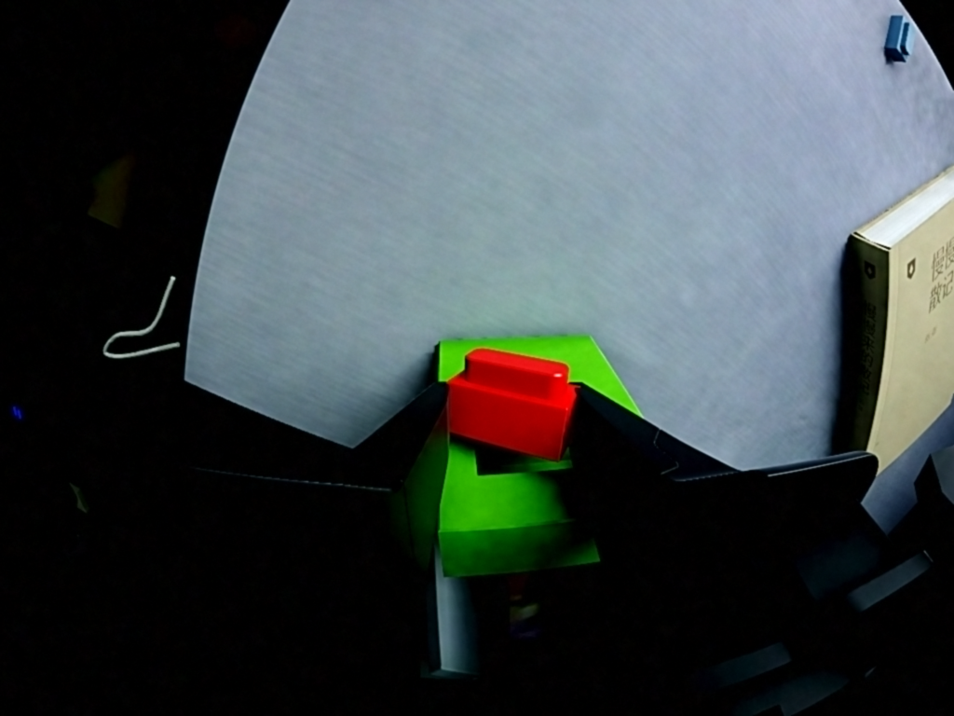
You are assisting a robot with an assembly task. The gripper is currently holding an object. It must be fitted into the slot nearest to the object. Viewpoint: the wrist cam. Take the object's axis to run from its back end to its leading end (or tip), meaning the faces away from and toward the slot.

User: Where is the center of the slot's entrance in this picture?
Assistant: x=535, y=450
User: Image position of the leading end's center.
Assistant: x=510, y=434
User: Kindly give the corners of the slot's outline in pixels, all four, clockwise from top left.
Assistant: x=473, y=435, x=585, y=428, x=601, y=465, x=477, y=475
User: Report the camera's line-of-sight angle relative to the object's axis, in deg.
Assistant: 59
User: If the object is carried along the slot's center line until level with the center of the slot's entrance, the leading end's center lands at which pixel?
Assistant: x=509, y=450
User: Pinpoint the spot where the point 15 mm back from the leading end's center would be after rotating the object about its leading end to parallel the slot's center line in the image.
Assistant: x=512, y=389
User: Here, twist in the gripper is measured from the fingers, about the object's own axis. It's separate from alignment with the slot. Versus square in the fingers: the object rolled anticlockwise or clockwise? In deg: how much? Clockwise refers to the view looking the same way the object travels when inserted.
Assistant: 28 degrees clockwise
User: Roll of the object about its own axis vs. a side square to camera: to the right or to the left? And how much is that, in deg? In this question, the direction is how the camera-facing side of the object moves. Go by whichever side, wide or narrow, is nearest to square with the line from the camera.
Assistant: 21 degrees left
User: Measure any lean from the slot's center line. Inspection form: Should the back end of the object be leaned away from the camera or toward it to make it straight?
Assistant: The back end should be leaned 10° toward the camera.
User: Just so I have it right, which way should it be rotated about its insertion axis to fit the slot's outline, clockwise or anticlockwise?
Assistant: Anticlockwise
